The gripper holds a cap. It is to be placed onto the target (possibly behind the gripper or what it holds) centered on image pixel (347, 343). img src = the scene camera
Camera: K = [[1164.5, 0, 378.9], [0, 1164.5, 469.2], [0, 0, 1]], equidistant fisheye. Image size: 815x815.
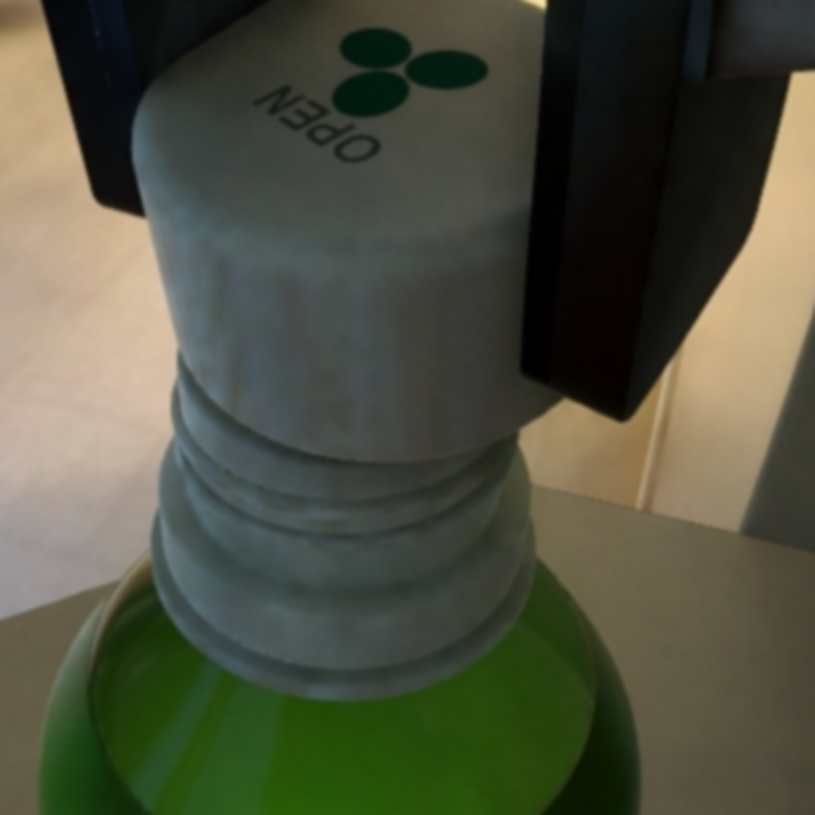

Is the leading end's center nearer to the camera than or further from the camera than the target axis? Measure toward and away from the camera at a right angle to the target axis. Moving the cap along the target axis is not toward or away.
nearer

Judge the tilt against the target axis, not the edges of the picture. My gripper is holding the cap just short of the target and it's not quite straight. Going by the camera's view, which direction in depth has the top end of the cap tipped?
Toward the camera

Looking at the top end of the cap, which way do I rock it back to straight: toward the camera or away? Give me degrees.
Away from the camera, 9°

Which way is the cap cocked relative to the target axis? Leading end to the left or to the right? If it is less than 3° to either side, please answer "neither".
right

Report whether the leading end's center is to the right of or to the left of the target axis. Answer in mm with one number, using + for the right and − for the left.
+3.0

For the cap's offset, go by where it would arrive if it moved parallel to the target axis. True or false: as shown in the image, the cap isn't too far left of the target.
True
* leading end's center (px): (392, 297)
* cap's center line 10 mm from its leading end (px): (385, 184)
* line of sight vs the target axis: 52°
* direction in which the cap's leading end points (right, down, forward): [0.05, 0.60, 0.80]
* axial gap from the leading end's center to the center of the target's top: 5.4 mm
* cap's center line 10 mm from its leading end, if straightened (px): (399, 170)
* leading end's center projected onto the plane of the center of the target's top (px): (389, 359)
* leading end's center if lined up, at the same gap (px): (349, 282)
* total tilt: 10°
